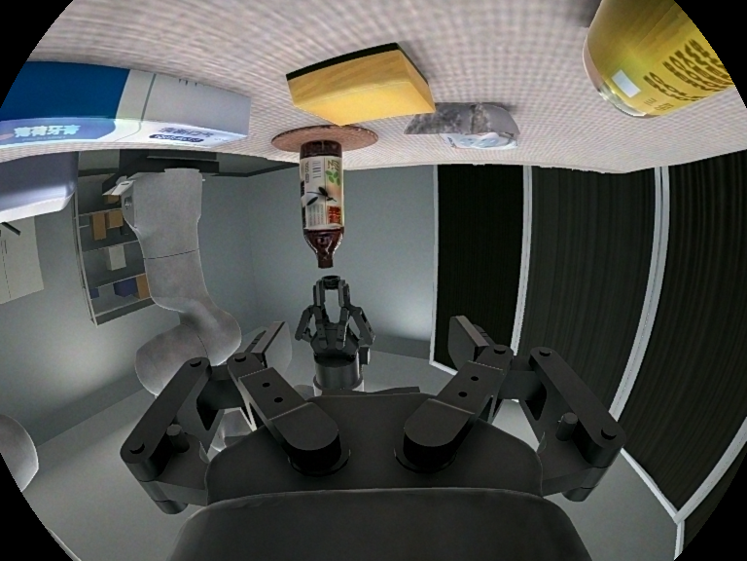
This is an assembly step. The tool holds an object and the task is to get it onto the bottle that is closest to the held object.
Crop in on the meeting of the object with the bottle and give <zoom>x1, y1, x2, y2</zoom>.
<zoom>280, 210, 380, 310</zoom>
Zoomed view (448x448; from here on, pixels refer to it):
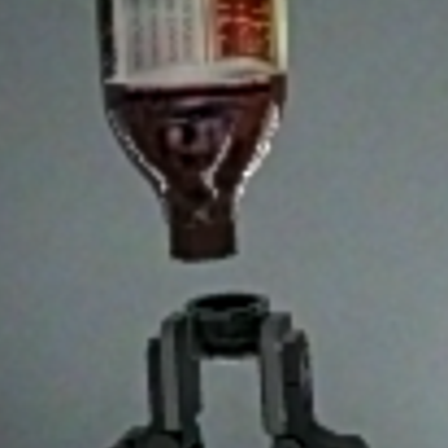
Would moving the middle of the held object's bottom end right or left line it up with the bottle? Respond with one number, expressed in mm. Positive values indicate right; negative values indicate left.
-7.0
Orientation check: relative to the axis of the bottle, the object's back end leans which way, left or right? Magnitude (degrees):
0°
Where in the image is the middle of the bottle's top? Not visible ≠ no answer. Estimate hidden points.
[203, 255]
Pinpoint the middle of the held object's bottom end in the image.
[227, 302]
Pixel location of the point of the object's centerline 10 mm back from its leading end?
[228, 330]
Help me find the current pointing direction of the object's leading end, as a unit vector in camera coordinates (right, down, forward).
[-0.03, -0.97, -0.24]
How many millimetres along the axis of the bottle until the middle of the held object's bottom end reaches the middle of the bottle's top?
16.7 mm
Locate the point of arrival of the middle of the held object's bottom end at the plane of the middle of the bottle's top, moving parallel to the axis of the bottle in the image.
[224, 254]
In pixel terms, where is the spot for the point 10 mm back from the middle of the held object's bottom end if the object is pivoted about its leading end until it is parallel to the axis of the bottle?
[228, 330]
